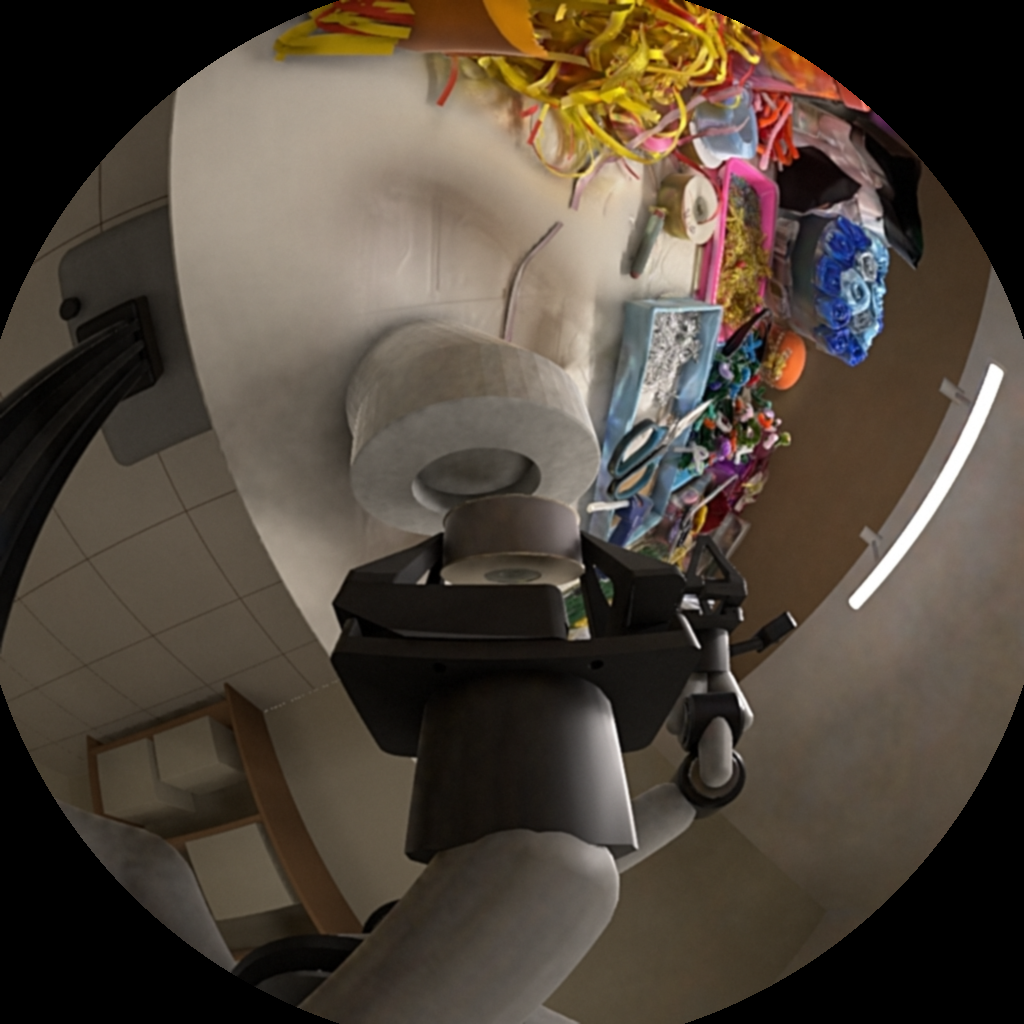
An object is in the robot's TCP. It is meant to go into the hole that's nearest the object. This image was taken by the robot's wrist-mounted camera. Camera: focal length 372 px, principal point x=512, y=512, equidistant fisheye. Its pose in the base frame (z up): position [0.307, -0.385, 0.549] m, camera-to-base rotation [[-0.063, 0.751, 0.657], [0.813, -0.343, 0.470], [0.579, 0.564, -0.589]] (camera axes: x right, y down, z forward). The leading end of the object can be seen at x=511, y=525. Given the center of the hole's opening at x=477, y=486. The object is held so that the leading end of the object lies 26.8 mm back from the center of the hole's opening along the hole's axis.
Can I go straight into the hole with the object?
Not yet. Tilt the object's back end 7° to the right and 2° toward the viewer, pivoting on its leading end. Shift the object 14.9 mm to the left and 3.1 mm away from the viewer. Then push it straight in.

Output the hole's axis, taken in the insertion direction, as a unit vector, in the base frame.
[-0.37, 0.40, -0.84]

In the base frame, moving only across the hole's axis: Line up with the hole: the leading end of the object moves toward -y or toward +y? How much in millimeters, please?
-y, 12.1 mm

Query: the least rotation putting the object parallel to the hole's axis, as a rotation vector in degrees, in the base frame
[-6, -4, 1]

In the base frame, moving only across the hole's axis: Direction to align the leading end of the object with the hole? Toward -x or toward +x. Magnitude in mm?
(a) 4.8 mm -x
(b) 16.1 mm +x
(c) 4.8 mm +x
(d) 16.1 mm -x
c

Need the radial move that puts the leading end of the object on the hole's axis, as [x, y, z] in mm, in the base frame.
[4.8, -12.1, -7.8]

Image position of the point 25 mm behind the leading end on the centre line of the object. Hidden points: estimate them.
x=512, y=573

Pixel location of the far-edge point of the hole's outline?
x=483, y=515

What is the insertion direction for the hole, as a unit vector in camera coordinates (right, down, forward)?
[-0.14, -0.89, 0.44]

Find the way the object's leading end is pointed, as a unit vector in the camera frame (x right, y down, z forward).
[-0.02, -0.91, 0.41]
